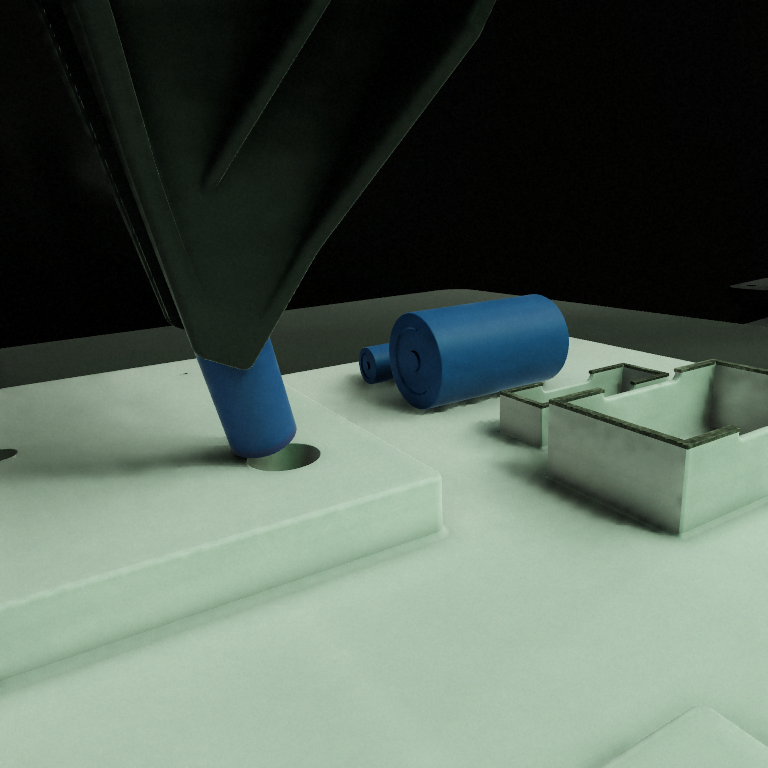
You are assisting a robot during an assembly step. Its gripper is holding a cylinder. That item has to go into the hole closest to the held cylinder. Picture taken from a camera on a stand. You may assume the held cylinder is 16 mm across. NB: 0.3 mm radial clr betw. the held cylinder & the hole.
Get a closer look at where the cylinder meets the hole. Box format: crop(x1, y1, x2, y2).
crop(180, 310, 370, 500)
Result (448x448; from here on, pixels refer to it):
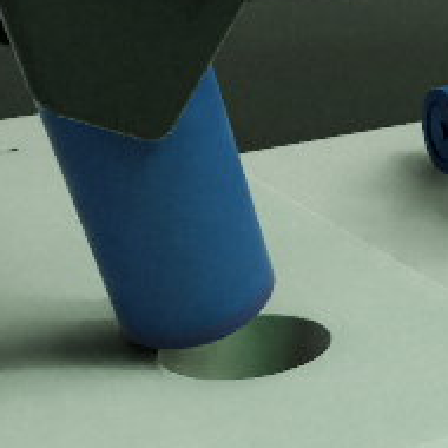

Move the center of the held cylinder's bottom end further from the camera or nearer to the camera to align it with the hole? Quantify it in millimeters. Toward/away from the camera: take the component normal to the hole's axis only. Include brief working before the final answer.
Bottom at (197, 299), hole at (244, 344)
Gap along the axis ≈ 4.0 mm
Pushed straight in, it lands at (201, 337)
Its miss has a component of 11.9 px further from the camera
Scale that way ≈ 3.65 px/mm
Offset = 11.9 / 3.65 = 3.3 mm
Answer: 3.3 mm nearer

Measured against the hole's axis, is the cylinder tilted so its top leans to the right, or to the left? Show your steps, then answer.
Bottom at (197, 299)
10 mm back along its center line: (170, 219)
If it were straight, that would be at (188, 203)
The difference has a component of 18.3 px to the left
At about 10.53 px/mm, that's 18.3 / 10.53 = 1.7 mm
Its top leans asin(1.7 / 10) = 10° that way, so its bottom points to the right
Answer: left

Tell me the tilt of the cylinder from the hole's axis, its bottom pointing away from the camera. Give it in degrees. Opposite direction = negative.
+17

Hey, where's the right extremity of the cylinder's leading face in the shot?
(276, 279)

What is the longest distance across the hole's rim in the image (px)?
173

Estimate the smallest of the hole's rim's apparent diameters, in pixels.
63

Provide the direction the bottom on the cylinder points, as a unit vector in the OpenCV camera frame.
[0.16, 0.81, 0.56]
